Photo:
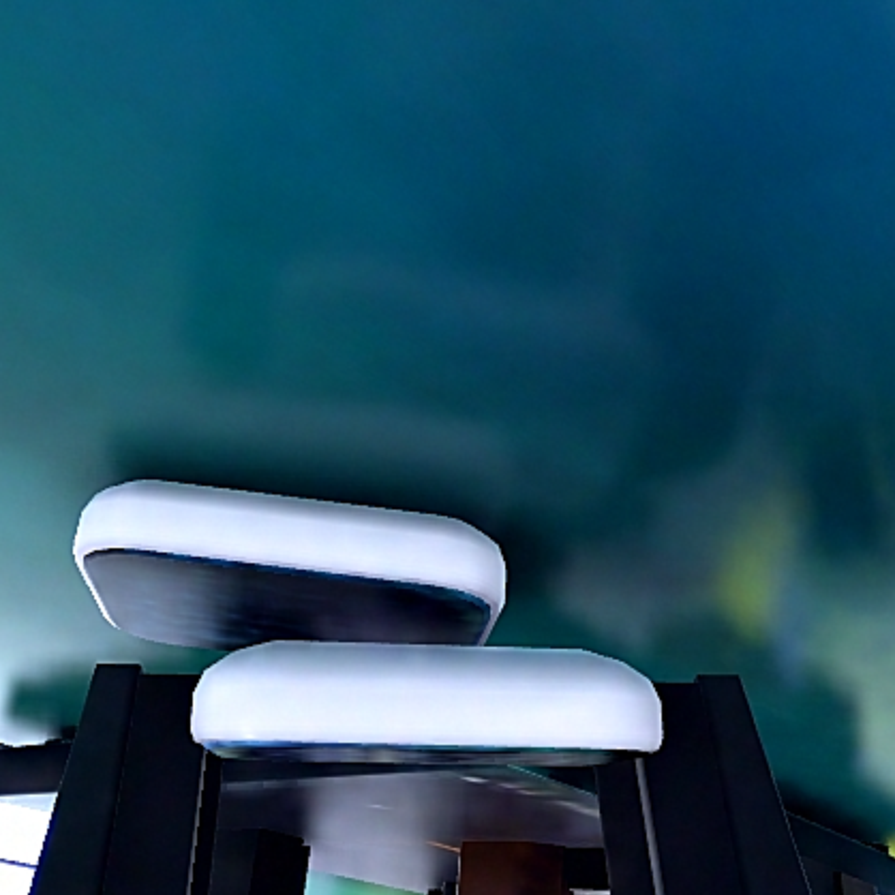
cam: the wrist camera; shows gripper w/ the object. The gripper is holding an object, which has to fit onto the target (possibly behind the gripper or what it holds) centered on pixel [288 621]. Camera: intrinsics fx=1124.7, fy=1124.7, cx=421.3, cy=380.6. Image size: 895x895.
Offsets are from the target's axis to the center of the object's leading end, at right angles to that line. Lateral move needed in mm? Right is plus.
-15.5 mm
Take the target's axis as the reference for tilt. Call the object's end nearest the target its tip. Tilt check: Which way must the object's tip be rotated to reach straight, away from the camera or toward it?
The tip must be rotated 8° away from the camera.
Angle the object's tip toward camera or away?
away
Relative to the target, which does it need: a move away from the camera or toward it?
away
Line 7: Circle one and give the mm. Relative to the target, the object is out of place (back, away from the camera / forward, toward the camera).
Forward, toward the camera, 5.0 mm
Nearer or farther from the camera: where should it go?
farther
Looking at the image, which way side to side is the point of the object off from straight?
Left
